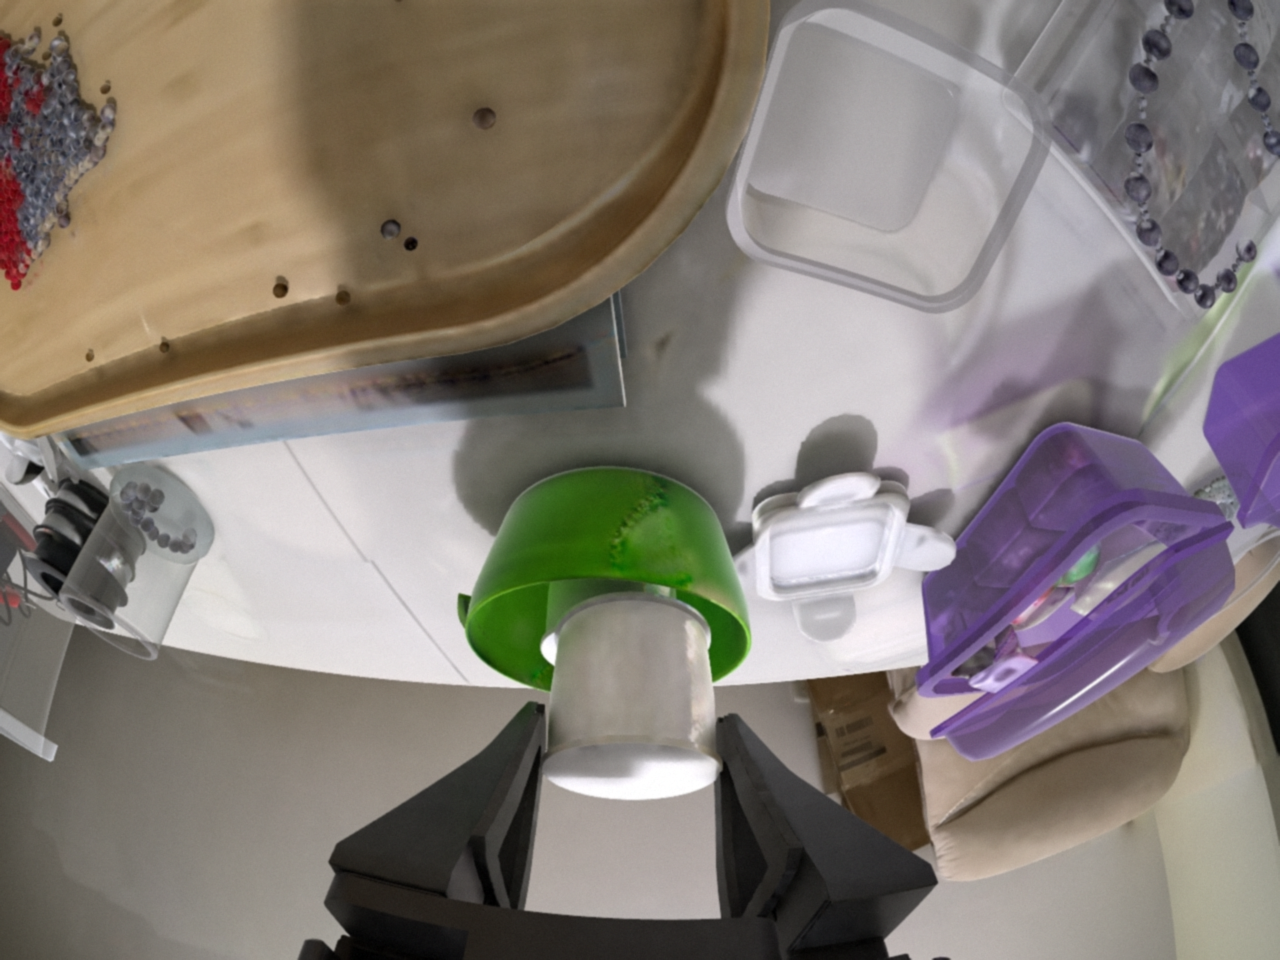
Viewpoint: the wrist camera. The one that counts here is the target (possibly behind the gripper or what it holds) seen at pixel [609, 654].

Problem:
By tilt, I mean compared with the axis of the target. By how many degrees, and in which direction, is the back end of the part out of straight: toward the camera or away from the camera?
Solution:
7°, toward the camera

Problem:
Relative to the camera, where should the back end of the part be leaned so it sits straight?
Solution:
Away from the camera

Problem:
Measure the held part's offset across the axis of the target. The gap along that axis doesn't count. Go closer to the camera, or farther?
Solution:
Farther.

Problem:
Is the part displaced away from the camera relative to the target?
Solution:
No

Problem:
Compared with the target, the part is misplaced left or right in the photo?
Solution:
Right
